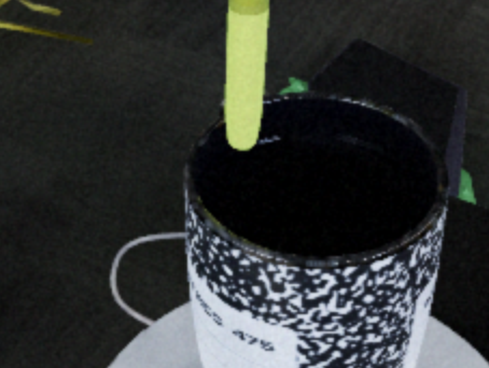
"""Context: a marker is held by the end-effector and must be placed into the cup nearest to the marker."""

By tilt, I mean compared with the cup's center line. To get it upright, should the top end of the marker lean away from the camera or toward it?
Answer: toward

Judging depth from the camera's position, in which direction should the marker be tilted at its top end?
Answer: Toward the camera's position

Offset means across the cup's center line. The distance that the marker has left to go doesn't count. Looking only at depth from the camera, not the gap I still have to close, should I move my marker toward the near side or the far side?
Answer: Toward the near side.

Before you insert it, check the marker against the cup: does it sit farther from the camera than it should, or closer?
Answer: Farther

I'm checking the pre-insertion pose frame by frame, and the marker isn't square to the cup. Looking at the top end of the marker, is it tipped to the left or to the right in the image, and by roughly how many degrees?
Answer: To the right, about 2.3°

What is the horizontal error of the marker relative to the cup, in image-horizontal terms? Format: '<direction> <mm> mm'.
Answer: left 24.5 mm

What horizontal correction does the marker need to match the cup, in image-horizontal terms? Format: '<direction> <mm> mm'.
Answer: right 24.5 mm

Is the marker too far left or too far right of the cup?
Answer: left
